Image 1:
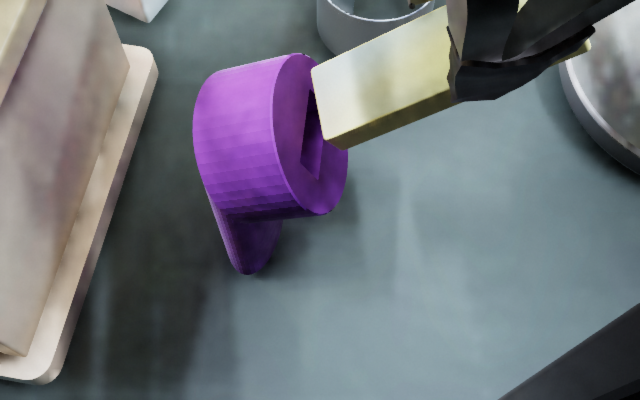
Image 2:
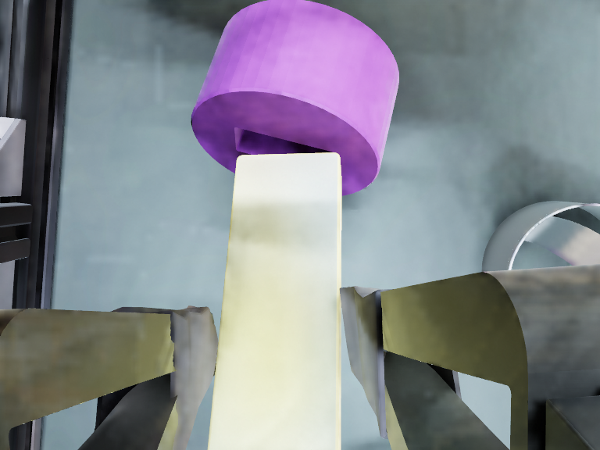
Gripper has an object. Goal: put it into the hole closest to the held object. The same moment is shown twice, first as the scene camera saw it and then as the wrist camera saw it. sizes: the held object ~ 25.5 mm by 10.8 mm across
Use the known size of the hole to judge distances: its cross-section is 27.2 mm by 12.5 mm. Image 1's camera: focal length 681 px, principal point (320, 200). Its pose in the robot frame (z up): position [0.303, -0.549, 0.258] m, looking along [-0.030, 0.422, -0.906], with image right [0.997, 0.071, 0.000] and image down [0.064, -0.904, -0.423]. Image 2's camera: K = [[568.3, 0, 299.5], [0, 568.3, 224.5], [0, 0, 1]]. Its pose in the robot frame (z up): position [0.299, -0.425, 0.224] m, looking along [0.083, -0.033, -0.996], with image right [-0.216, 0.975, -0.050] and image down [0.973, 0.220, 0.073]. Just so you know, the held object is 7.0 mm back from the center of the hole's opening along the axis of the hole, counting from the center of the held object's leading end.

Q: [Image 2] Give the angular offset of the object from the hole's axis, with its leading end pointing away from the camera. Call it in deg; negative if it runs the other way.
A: 6
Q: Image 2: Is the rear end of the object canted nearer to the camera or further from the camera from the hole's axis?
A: nearer
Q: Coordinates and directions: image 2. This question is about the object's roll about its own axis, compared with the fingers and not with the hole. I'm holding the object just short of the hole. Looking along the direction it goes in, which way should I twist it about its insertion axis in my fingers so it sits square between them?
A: Clockwise
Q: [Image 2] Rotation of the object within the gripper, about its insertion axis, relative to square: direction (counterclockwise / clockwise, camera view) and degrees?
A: counterclockwise, 5°
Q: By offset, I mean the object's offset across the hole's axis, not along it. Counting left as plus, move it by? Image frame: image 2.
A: 2.6 mm
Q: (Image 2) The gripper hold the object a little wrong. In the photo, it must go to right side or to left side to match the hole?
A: Left side
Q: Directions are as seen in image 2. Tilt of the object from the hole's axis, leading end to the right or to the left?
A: left
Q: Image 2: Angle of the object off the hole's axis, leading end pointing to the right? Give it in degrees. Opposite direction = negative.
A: -11
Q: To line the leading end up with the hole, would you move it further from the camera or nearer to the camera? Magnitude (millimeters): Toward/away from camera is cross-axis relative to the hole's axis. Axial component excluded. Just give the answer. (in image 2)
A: further, 7.3 mm
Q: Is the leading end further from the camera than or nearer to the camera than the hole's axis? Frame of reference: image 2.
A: nearer
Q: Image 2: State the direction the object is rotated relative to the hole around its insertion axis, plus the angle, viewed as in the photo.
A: counterclockwise, 10°
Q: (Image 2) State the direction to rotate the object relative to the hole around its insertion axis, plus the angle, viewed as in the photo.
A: clockwise, 10°
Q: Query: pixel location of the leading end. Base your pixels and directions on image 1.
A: (324, 110)
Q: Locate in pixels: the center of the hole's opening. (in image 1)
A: (314, 134)
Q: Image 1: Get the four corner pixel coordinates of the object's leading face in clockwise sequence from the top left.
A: (309, 68), (326, 82), (340, 152), (323, 141)
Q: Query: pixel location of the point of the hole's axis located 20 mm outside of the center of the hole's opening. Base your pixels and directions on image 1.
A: (371, 124)
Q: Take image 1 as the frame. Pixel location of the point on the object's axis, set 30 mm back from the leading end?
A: (413, 71)
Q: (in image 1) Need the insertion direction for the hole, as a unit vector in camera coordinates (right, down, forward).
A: [-0.89, 0.11, 0.45]
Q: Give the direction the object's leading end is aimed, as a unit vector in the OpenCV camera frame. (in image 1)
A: [-0.85, 0.32, 0.41]
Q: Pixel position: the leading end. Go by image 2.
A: (290, 164)
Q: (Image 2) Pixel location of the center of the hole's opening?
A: (283, 151)
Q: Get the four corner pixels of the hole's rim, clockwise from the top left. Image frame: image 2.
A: (234, 126), (335, 152), (330, 174), (236, 150)
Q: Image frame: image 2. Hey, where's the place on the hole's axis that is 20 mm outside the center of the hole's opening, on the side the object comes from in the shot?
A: (263, 217)
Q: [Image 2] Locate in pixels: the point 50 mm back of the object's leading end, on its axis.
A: (280, 363)
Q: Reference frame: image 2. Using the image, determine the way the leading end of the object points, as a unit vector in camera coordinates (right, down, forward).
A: [0.04, -0.90, 0.44]
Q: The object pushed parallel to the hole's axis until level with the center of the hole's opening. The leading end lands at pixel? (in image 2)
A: (297, 141)
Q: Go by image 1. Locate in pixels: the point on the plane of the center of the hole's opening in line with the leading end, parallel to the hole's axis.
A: (304, 114)
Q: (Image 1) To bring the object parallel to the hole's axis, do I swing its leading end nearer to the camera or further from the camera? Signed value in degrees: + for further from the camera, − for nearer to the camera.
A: 3
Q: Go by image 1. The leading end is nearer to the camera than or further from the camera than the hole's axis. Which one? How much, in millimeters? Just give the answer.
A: nearer, 3.8 mm
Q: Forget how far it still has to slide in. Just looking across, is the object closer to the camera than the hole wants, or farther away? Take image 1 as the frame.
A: closer
